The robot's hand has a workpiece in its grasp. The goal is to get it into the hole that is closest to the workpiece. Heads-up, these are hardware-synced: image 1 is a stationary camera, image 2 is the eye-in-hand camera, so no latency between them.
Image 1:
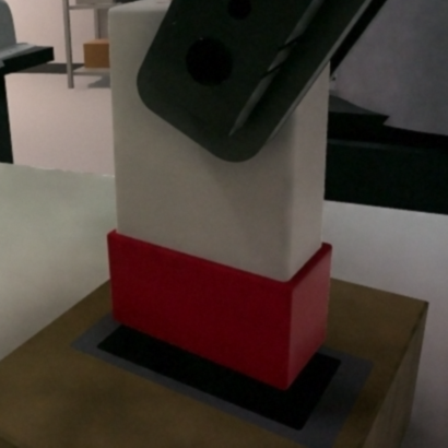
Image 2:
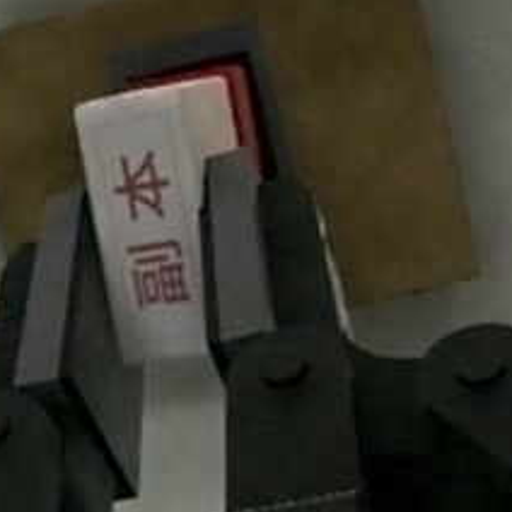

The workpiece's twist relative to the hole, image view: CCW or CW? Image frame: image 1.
CW

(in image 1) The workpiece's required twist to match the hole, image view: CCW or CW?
CCW

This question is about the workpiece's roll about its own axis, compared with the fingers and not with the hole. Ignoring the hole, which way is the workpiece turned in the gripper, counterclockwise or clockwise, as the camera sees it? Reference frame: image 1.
It's turned clockwise in the gripper.

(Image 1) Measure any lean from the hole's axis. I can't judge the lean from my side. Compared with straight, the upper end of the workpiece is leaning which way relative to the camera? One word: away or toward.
toward

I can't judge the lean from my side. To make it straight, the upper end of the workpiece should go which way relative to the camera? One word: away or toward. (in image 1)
away
